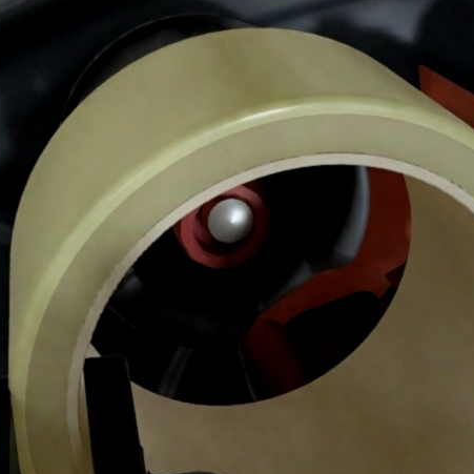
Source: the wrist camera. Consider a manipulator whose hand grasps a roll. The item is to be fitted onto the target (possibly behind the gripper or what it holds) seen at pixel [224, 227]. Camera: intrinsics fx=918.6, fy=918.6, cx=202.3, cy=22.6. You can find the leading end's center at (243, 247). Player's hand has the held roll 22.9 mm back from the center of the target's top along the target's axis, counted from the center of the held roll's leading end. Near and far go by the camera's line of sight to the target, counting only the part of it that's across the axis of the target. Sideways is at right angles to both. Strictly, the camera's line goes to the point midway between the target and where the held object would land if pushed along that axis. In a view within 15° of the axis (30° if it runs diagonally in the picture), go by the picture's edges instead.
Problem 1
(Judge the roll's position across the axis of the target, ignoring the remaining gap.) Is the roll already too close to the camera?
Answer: Yes
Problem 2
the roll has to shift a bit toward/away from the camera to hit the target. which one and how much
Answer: away, 5 mm
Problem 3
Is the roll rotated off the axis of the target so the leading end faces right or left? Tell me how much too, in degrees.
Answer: left, 1 deg
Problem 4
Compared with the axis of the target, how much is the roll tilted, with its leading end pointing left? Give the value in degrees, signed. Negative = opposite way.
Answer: 1
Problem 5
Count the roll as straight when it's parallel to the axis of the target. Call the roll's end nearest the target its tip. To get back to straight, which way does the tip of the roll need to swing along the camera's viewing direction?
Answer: Away from the camera
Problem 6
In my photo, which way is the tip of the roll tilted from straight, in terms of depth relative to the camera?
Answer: Toward the camera
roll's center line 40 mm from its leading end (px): (298, 353)
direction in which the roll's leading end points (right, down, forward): [-0.19, -0.23, 0.95]
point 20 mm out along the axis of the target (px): (241, 263)
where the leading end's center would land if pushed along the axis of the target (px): (224, 207)
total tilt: 3 deg
